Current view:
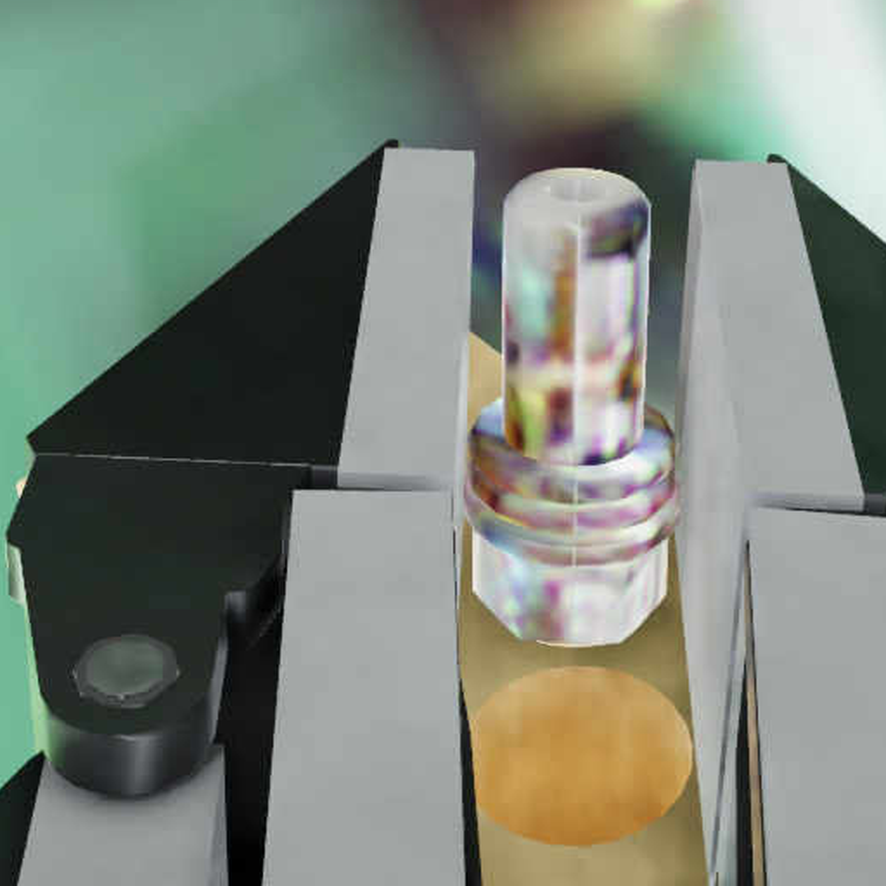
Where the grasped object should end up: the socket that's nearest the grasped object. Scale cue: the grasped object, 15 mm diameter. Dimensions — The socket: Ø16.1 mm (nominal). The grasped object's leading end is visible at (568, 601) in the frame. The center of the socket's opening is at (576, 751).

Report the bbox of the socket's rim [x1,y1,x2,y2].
[460, 665, 692, 846]
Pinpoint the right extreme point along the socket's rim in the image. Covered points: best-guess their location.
(692, 743)
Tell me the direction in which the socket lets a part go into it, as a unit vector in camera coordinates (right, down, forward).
[0.10, 0.89, 0.45]
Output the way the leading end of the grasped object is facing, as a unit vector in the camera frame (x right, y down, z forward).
[0.00, 0.96, 0.29]
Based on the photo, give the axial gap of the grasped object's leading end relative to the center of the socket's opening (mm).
9.5 mm
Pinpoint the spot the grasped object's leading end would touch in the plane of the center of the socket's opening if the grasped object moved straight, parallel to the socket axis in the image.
(577, 701)
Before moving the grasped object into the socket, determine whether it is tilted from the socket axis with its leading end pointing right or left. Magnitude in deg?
left, 5°
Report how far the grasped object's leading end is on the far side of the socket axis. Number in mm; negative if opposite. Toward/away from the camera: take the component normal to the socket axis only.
4.6
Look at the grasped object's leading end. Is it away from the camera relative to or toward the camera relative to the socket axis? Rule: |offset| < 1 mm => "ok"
away
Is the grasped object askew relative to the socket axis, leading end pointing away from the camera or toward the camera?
toward
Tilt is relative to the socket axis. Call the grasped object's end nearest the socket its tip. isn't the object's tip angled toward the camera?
yes
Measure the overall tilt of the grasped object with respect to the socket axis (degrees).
11°
